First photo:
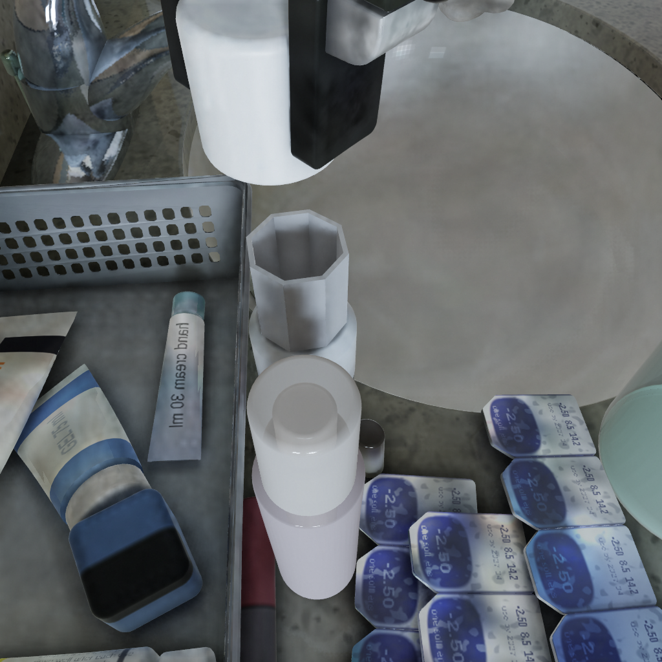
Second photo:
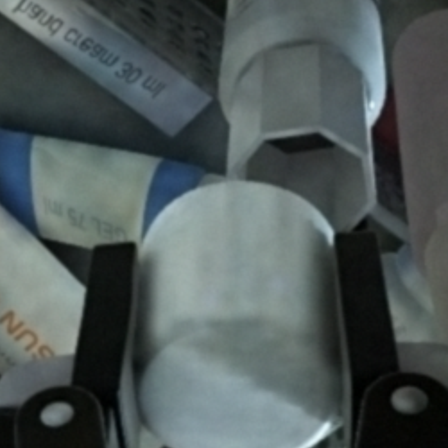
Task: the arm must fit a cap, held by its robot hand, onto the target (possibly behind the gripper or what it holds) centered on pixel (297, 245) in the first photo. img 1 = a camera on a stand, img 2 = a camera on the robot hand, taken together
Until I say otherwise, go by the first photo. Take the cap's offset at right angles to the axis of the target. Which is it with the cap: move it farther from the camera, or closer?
Move it closer to the camera, 10 mm.
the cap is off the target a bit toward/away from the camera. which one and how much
away, 10 mm
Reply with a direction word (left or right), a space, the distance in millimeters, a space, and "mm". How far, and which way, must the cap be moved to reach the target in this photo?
right 4 mm
